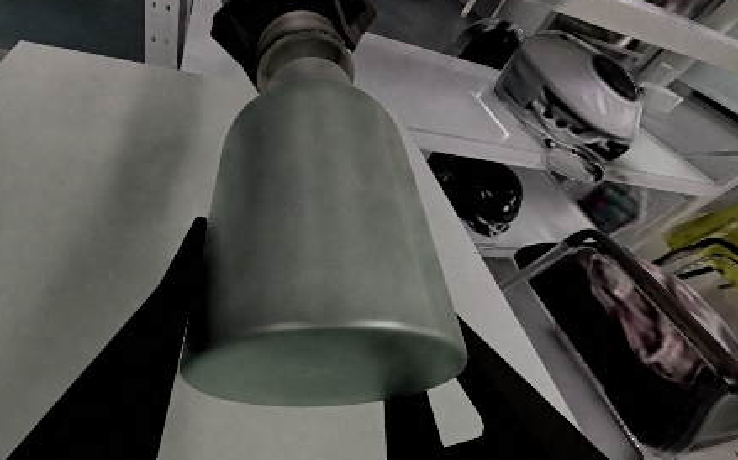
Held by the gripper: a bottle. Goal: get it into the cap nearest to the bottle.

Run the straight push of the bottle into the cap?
No. Swing the bottle's rear end 6 degrees right, pivoting on its leading end. Then slide it straight in.
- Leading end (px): (310, 96)
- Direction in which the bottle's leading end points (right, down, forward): [-0.03, -0.74, 0.68]
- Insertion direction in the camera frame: [-0.12, -0.70, 0.71]
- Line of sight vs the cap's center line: 30 degrees
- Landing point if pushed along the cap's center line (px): (306, 79)
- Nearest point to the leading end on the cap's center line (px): (310, 96)
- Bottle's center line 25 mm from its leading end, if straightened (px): (316, 126)
